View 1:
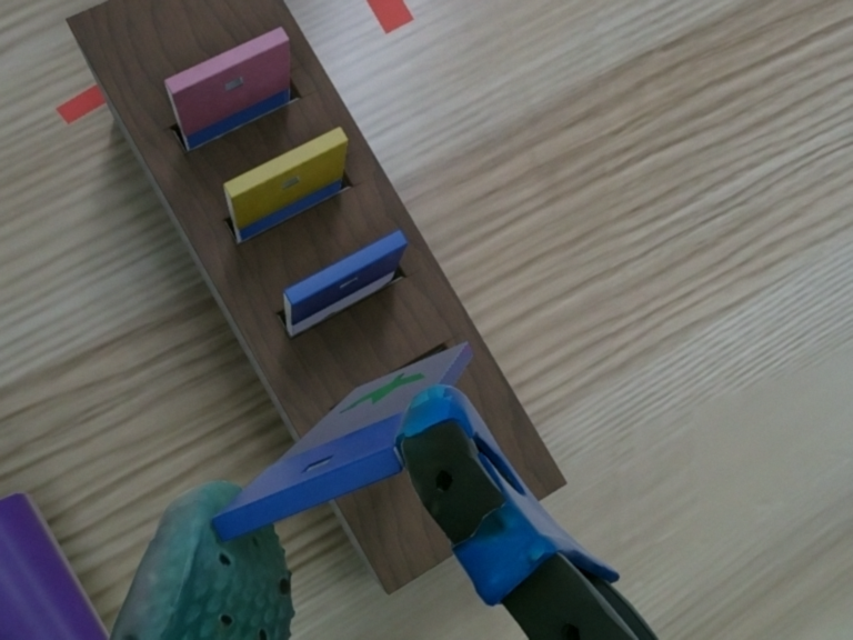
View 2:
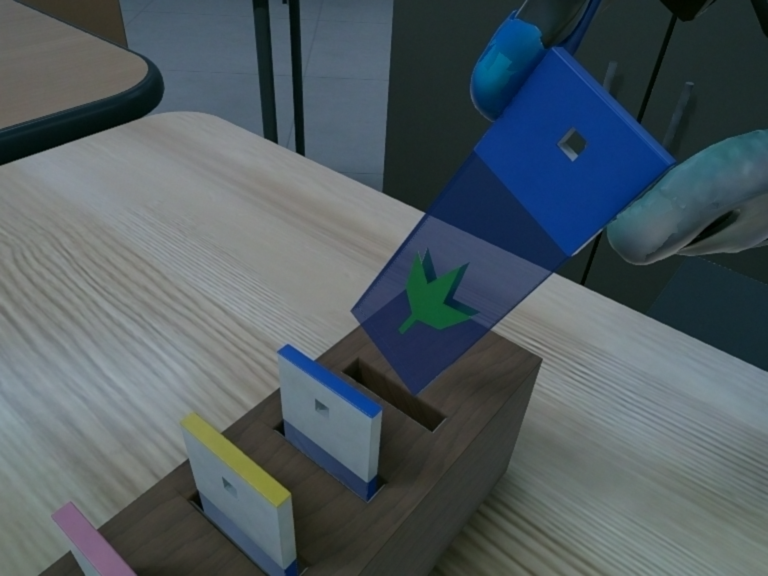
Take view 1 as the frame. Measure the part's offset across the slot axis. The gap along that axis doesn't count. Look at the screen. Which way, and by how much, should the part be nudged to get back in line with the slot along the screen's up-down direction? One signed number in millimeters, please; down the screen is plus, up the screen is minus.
+2 mm
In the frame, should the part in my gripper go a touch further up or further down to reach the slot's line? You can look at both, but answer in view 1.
down
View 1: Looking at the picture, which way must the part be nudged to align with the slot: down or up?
Down
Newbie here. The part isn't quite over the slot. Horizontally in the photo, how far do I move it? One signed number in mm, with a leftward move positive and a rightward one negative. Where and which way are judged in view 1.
+3 mm
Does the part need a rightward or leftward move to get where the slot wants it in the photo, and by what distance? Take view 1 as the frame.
Leftward, 3 mm
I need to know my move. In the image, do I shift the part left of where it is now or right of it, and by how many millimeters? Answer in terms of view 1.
Left of it, 3 mm
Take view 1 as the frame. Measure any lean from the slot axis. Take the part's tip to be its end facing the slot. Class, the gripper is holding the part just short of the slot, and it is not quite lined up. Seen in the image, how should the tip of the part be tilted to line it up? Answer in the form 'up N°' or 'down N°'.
down 19.2°
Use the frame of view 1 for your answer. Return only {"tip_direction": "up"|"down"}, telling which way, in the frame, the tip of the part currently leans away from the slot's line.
{"tip_direction": "up"}
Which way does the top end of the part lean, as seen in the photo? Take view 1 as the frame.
Left
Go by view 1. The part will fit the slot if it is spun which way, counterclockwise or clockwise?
counterclockwise
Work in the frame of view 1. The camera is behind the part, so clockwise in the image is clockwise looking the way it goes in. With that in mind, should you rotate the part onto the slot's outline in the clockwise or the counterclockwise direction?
Rotate it in the counterclockwise direction.
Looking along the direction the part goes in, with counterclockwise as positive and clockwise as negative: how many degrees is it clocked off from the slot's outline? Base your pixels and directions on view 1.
-6.2°
